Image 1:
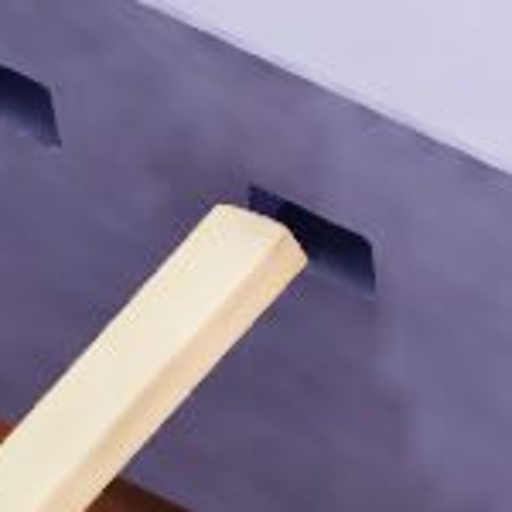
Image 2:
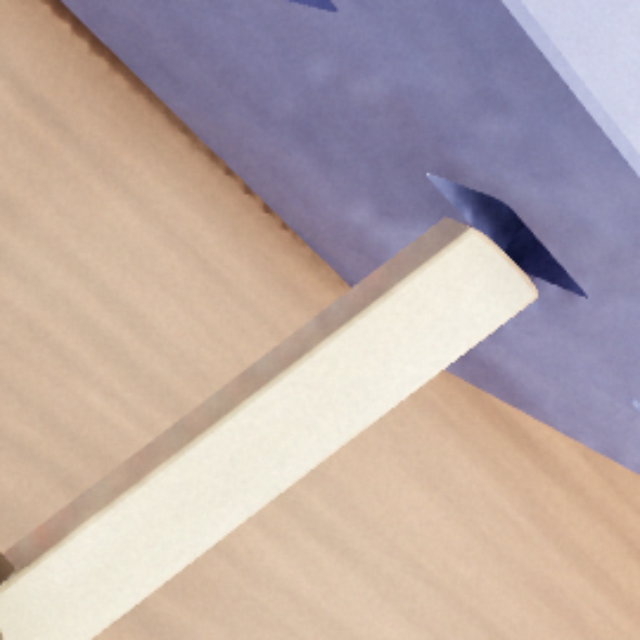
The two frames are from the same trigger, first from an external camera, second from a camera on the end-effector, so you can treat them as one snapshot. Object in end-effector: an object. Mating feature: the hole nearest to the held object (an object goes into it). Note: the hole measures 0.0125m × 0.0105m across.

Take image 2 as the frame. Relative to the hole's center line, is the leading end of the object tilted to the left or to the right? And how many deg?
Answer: Right, 13°
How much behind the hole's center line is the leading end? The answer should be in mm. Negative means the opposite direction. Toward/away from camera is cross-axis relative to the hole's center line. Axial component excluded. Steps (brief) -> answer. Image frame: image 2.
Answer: Image 2: leading end at (502, 249), hole at (506, 235)
Image 1: leading end at (270, 225), hole at (312, 243)
Let g be the gap along the axis, d the offset away from image 2's camera, and s the offset to the right in image 2
s ≈ 0.4 mm
In image 2 it looks 1.0 mm out along the axis: 0.97 g + 0.23 d = 1.0
In image 1 it looks -3.8 mm across the axis (right is positive): 0.87 d + 0.49 s = -3.8
Solving: g = 2.1 mm, d = -4.6 mm
Final answer: -4.6
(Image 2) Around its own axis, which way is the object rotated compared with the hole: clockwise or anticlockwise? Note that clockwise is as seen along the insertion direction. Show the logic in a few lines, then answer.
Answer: Across its leading end, its midline runs from (475, 209) to (527, 288)
Matched to the hole, that would run from (481, 212) to (522, 284)
So it's rolled about 14° anticlockwise
Final answer: Anticlockwise
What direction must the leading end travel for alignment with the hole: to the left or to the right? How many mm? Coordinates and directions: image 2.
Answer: Left, 0.4 mm
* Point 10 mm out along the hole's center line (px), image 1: (251, 330)
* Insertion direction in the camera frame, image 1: [0.54, -0.75, 0.39]
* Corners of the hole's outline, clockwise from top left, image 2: (421, 170), (505, 201), (591, 300), (506, 264)
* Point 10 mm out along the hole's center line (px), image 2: (425, 336)
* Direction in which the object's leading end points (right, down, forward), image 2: [0.79, -0.62, 0.06]
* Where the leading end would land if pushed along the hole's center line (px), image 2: (519, 227)
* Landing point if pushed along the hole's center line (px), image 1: (283, 207)
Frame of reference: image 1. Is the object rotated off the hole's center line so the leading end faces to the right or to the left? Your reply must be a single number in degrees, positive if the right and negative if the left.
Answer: +6
